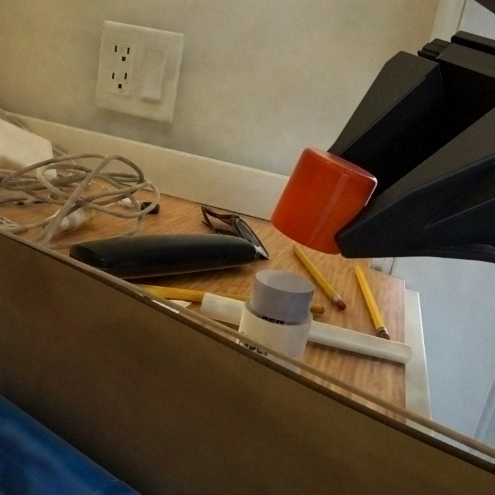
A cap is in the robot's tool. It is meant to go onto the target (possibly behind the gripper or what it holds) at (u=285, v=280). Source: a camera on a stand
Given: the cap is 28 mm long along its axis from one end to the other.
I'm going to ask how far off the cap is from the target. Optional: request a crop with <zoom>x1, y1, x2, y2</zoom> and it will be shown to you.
<zoom>190, 130, 430, 370</zoom>
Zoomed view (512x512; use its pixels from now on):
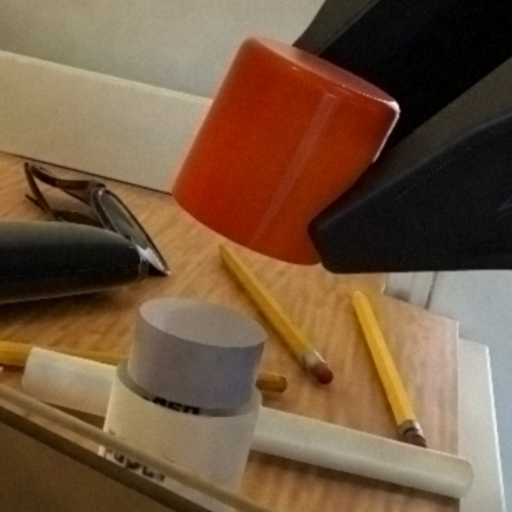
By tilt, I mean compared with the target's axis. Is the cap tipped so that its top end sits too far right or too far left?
right
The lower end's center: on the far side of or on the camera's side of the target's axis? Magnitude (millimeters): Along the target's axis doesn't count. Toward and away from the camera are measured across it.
camera's side, 2.8 mm
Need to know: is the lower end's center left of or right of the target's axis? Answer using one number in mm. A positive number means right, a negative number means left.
3.5
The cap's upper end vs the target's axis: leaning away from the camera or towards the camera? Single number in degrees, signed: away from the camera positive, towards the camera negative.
-1
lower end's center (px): (246, 224)
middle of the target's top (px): (202, 321)
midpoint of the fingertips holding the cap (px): (260, 204)
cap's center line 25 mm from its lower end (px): (315, 82)
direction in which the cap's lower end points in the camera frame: [-0.39, 0.86, 0.31]
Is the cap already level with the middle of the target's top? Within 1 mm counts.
no
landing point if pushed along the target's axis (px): (222, 331)
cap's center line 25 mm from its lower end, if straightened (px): (281, 70)
